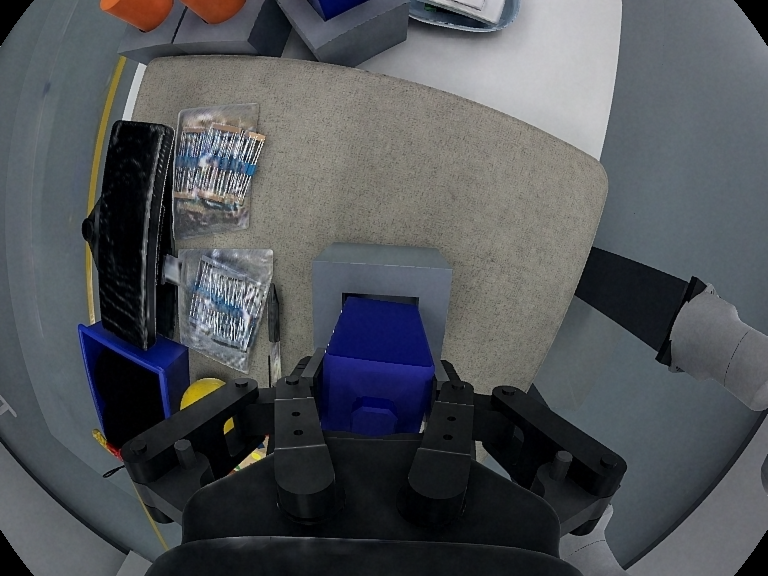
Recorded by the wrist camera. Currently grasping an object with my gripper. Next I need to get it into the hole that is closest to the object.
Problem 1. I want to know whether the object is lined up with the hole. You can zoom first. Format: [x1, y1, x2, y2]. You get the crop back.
[280, 210, 510, 440]
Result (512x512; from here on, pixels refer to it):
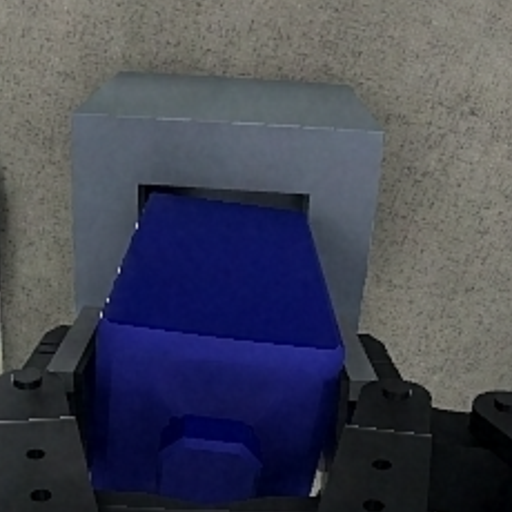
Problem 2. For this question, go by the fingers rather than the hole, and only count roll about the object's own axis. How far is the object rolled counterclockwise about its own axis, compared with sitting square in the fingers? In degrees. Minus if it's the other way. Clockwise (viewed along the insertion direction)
-6
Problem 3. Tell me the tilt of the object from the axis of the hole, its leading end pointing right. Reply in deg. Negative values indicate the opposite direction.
-1
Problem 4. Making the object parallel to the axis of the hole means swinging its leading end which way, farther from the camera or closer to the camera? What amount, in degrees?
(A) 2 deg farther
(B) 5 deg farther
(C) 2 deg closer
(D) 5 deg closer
C
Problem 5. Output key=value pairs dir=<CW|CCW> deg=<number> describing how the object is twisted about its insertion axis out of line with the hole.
dir=CW deg=4
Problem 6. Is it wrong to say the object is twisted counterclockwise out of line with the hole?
Yes
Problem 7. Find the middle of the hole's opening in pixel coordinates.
x=219, y=267
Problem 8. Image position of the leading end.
x=218, y=273
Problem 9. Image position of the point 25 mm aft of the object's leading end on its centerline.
x=216, y=312
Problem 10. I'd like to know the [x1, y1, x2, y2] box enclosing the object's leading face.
[136, 190, 307, 348]
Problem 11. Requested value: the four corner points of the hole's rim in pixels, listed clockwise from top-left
x=137, y=182, x=310, y=193, x=294, y=343, x=136, y=333
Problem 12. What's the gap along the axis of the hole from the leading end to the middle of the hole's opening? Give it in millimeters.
5.7 mm
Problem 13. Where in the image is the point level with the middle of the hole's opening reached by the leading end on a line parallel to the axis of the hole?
x=219, y=265
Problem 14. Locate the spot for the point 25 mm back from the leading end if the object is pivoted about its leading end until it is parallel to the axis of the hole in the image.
x=214, y=315
